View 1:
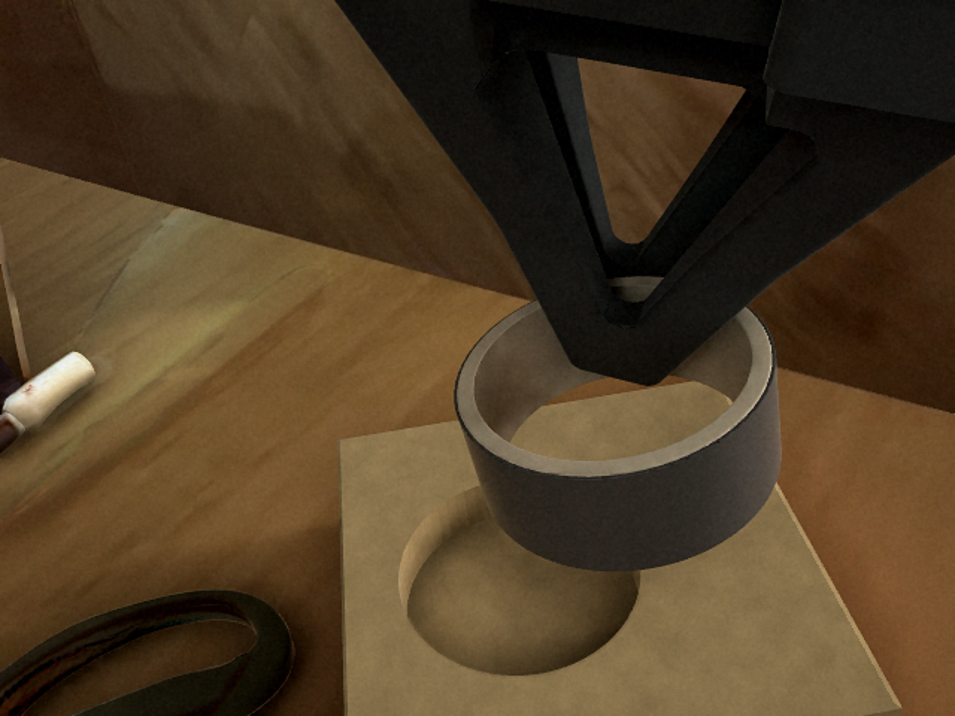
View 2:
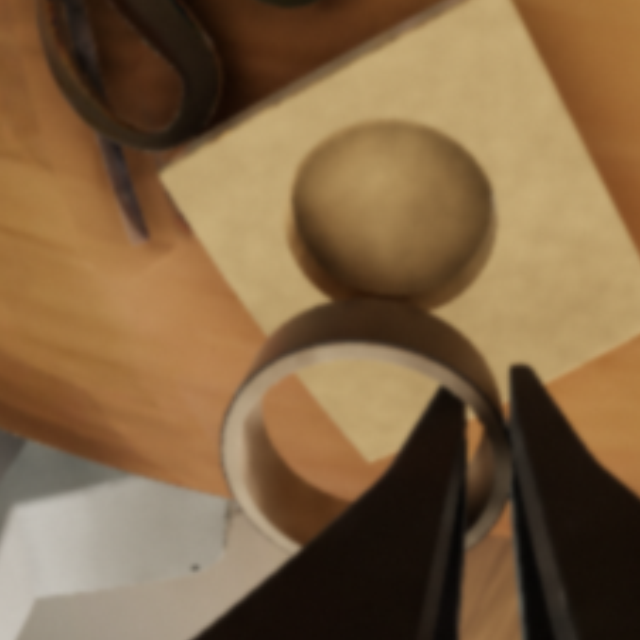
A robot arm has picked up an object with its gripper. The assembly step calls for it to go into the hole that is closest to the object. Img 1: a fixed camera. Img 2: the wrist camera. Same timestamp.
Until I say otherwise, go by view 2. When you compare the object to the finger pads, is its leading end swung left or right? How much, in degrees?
left, 5.0 degrees
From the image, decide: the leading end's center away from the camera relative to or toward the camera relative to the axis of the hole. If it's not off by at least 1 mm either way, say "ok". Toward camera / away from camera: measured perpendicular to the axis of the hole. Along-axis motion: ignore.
away
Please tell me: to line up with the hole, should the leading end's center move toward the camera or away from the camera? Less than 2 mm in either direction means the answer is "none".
toward
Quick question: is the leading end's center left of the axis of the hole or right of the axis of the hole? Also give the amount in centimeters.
left, 0.1 cm
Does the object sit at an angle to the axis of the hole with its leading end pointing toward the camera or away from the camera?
away
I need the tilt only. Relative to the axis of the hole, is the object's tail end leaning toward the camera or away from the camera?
toward
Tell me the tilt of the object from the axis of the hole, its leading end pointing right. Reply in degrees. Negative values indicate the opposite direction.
+1.7
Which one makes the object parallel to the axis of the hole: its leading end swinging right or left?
left
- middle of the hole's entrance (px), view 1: [518, 566]
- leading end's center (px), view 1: [626, 455]
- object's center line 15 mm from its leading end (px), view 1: [611, 379]
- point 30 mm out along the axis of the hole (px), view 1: [506, 453]
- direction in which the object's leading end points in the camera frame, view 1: [0.24, 0.78, 0.58]
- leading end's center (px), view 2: [372, 416]
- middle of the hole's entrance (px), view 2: [390, 223]
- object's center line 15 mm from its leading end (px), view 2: [366, 462]
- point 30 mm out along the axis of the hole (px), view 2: [385, 290]
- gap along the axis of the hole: 3.8 cm
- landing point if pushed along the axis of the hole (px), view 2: [379, 310]
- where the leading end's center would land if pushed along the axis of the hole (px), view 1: [624, 607]
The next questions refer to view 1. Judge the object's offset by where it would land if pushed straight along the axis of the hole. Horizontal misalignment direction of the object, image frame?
right
